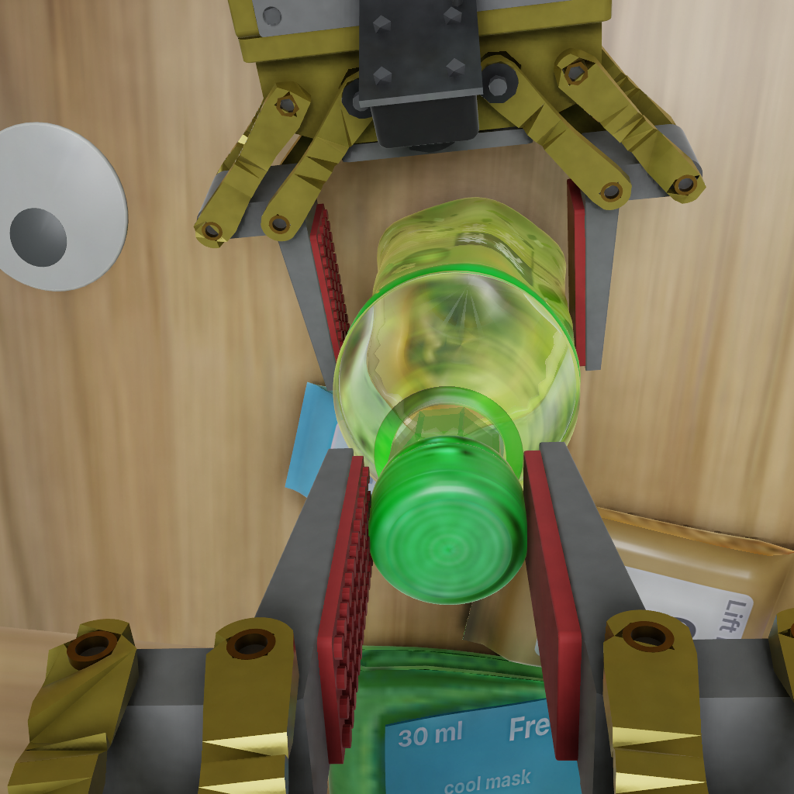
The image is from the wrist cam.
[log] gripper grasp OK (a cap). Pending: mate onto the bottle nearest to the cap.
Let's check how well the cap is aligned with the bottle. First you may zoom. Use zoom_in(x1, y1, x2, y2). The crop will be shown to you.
zoom_in(330, 360, 570, 600)
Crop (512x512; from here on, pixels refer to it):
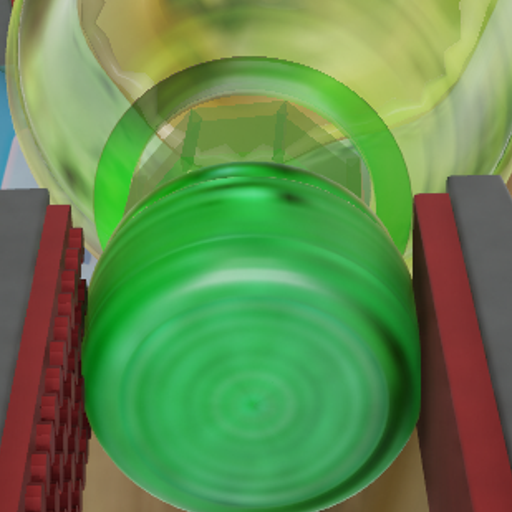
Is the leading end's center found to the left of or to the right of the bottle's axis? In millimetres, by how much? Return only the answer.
0.7 mm right
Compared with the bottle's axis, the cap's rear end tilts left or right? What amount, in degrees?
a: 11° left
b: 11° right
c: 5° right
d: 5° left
c
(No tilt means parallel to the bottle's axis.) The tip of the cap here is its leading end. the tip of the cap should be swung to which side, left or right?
right
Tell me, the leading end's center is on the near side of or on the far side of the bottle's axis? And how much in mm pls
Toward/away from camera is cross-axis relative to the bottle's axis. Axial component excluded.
0.1 mm to the far side
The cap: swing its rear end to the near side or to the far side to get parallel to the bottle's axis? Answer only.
near side
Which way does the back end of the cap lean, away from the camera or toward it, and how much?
Away from the camera, 10 degrees.
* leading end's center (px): [249, 288]
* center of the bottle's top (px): [244, 265]
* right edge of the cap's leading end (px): [401, 299]
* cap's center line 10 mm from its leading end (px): [251, 354]
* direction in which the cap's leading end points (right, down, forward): [0.03, -0.49, 0.87]
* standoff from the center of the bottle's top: 4.7 mm
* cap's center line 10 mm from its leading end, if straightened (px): [244, 336]
